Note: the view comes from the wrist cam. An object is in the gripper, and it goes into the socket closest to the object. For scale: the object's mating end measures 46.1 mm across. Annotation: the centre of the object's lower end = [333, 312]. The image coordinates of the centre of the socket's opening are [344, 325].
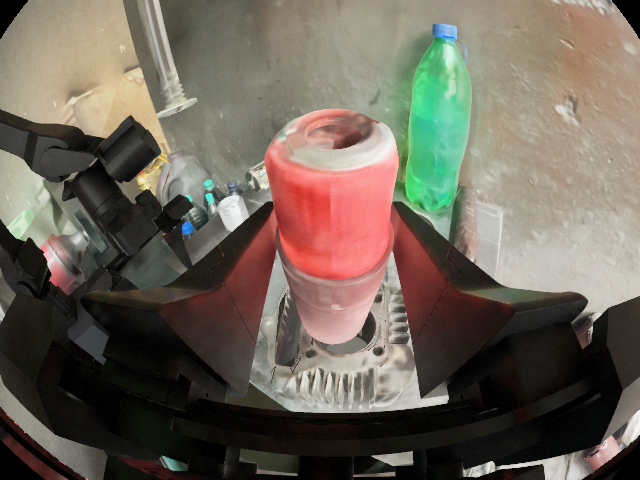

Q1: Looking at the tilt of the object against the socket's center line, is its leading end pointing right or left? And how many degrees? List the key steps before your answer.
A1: Leading end at [333, 312]
50 mm back along its center line: [334, 282]
If it were straight, that would be at [326, 268]
The difference has a component of 6.1 px right
At about 1.82 px/mm, that's 6.1 / 1.82 = 3.4 mm
Its upper end leans asin(3.4 / 50) = 4° that way, so its leading end points left
Answer: 4 degrees left
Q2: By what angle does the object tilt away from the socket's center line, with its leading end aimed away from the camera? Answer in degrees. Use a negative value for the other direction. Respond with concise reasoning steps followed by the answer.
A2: Leading end at [333, 312]
50 mm back along its center line: [334, 282]
If it were straight, that would be at [326, 268]
The difference has a component of 13.2 px towards the camera
At about 1.43 px/mm, that's 13.2 / 1.43 = 9.2 mm
Its upper end leans asin(9.2 / 50) = 11° that way, so its leading end points away from the camera
Answer: 11
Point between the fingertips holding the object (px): [330, 211]
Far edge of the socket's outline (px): [341, 300]
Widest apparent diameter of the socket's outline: 61 px
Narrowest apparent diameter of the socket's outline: 53 px
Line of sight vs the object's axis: 19 degrees
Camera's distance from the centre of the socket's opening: 20.7 cm
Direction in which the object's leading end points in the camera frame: [0.04, 0.58, 0.82]
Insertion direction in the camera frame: [0.12, 0.71, 0.69]
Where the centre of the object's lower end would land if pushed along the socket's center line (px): [335, 326]
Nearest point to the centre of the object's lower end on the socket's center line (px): [343, 311]
